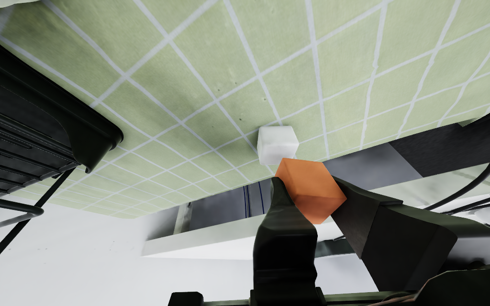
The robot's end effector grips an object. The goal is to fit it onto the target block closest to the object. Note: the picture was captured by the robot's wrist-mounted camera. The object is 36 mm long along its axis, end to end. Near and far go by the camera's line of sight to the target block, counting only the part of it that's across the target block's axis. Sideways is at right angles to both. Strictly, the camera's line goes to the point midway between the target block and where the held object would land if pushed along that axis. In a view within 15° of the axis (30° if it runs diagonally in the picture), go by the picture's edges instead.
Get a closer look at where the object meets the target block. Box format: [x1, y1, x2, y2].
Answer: [230, 120, 360, 250]
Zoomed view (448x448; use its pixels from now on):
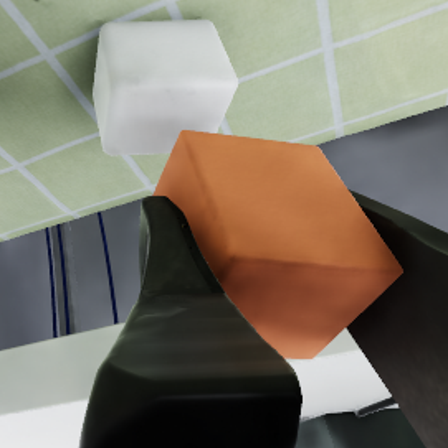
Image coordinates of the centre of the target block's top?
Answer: [167, 124]
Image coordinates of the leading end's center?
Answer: [222, 186]
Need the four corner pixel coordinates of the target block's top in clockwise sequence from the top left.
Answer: [117, 89], [241, 84], [209, 154], [104, 159]
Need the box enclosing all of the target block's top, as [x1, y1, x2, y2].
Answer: [104, 84, 241, 159]
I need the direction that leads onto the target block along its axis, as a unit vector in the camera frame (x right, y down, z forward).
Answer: [-0.07, -0.77, 0.64]
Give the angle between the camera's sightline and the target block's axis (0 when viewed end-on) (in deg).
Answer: 54
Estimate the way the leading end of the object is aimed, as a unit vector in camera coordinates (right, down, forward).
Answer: [-0.03, -0.62, 0.79]
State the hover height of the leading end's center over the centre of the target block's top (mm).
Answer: 20
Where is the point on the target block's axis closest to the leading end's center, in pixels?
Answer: [185, 186]
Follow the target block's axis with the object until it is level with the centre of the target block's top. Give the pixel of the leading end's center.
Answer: [201, 125]
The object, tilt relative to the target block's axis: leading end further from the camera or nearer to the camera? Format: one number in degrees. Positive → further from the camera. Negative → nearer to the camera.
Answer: 12
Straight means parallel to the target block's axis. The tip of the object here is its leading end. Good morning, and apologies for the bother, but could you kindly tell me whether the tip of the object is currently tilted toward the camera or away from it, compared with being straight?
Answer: Away
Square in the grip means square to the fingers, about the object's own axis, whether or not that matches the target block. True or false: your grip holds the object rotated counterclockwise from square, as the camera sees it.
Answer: False
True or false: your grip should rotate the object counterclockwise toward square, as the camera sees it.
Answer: True
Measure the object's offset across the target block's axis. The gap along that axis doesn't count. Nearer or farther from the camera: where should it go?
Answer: nearer
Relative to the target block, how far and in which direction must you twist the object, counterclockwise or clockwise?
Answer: Twist it 10° counterclockwise.
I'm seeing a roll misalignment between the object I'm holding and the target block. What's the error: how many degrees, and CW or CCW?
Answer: 10° CW
